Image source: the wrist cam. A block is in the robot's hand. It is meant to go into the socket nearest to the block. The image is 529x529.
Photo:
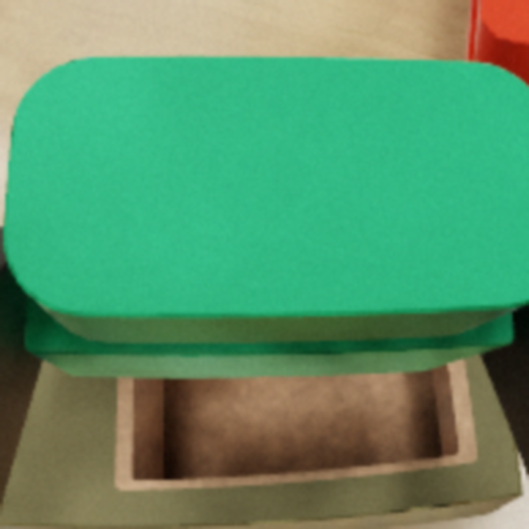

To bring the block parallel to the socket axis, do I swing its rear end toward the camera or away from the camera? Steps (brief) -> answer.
Leading end at (251, 288)
50 mm back along its center line: (289, 202)
If it were straight, that would be at (192, 126)
The difference has a component of 93.3 px toward the camera
At about 7.29 px/mm, that's 93.3 / 7.29 = 12.8 mm
Its rear end leans asin(12.8 / 50) = 15° that way, so its leading end points away from the camera
Answer: away

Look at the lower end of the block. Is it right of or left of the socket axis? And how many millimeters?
left, 0.6 mm

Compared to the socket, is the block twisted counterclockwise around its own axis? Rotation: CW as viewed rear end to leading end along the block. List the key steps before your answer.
Across its leading end, its midline runs from (72, 288) to (422, 285)
Matched to the socket, that would run from (72, 294) to (422, 279)
So it's rolled about 2° clockwise
Answer: no

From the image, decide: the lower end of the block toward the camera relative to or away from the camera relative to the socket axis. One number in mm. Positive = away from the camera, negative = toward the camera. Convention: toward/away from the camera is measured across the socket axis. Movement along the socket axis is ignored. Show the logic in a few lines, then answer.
Leading end at (251, 288), socket at (289, 388)
Gap along the axis ≈ 33.2 mm
Pushed straight in, it lands at (271, 346)
Its miss has a component of 45.3 px away from the camera
Scale that way ≈ 4.41 px/mm
Offset = 45.3 / 4.41 = 10.3 mm
Answer: 10.3
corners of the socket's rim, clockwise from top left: (134, 323), (436, 291), (459, 454), (131, 481)
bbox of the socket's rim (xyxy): [131, 291, 459, 481]
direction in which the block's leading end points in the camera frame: [0.01, 0.34, 0.94]
